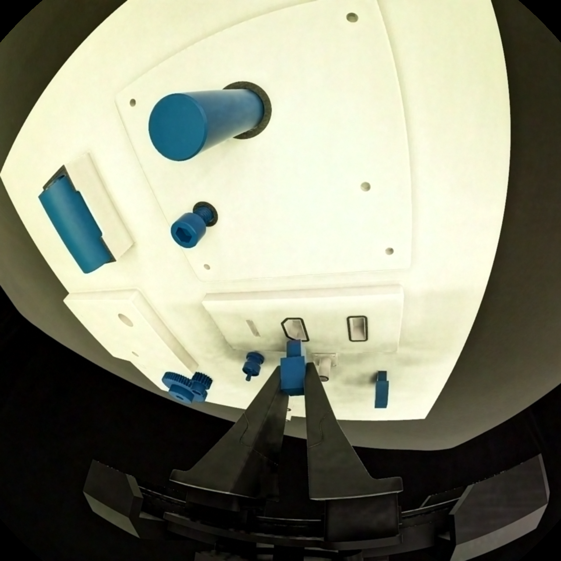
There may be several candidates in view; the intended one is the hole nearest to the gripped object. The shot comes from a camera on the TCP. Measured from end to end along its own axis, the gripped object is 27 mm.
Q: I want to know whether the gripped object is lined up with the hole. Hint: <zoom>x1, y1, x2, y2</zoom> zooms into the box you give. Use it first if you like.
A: <zoom>210, 280, 350, 420</zoom>
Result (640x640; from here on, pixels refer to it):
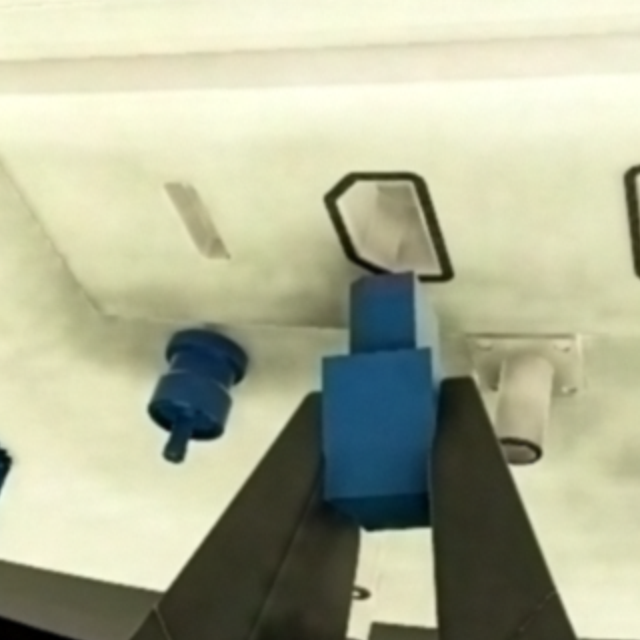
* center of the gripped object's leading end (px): (394, 299)
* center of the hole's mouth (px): (387, 230)
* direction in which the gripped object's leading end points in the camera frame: [0.00, -0.80, 0.60]
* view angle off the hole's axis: 53°
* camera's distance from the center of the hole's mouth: 15.1 cm
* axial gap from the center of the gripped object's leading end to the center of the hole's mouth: 12.3 mm
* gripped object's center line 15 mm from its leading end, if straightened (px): (369, 405)
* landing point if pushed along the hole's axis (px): (412, 221)

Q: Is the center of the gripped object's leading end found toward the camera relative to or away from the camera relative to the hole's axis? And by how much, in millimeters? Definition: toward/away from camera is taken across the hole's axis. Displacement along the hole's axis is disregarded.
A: toward, 3.0 mm

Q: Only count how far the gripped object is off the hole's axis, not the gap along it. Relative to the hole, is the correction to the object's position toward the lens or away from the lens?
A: Away from the lens

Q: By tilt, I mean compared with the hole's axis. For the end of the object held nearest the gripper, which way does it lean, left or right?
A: right

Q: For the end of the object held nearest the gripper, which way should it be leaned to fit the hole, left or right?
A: left

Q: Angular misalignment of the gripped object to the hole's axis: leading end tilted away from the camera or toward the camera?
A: toward
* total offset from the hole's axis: 4.1 mm
